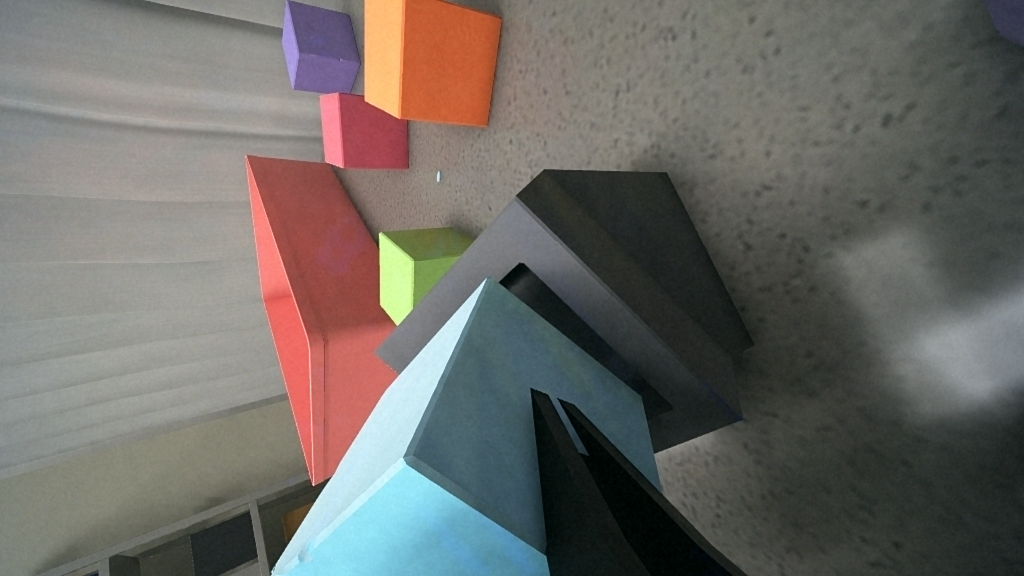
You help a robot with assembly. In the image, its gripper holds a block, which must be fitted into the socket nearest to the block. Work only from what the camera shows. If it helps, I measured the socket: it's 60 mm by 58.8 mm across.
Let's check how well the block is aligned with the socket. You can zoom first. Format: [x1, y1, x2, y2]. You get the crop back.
[260, 46, 790, 576]
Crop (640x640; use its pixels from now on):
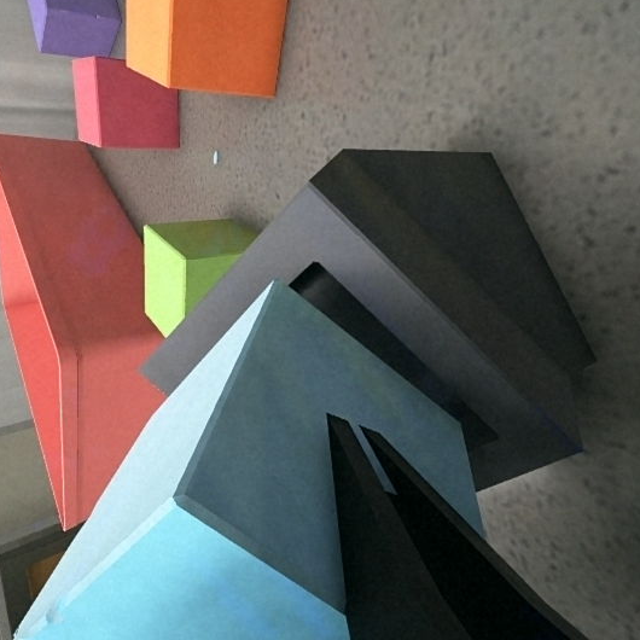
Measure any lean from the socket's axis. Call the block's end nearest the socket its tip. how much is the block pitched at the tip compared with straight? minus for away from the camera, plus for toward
-7°
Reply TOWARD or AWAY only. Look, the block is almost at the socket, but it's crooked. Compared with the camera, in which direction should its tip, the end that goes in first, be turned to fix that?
TOWARD
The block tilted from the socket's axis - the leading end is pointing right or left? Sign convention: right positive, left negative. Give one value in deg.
-9
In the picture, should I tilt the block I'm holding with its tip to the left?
No
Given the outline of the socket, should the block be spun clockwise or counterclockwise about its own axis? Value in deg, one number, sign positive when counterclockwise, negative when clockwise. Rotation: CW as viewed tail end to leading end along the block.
-2
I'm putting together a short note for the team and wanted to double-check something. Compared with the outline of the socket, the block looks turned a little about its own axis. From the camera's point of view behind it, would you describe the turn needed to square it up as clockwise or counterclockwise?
Clockwise
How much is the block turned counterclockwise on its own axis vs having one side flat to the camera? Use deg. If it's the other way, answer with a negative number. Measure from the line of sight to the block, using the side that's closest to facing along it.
-29
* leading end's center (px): (298, 419)
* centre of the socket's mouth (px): (327, 405)
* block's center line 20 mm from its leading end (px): (284, 482)
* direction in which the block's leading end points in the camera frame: [0.14, -0.44, 0.89]
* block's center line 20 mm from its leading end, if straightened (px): (267, 484)
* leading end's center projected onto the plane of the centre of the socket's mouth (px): (309, 397)
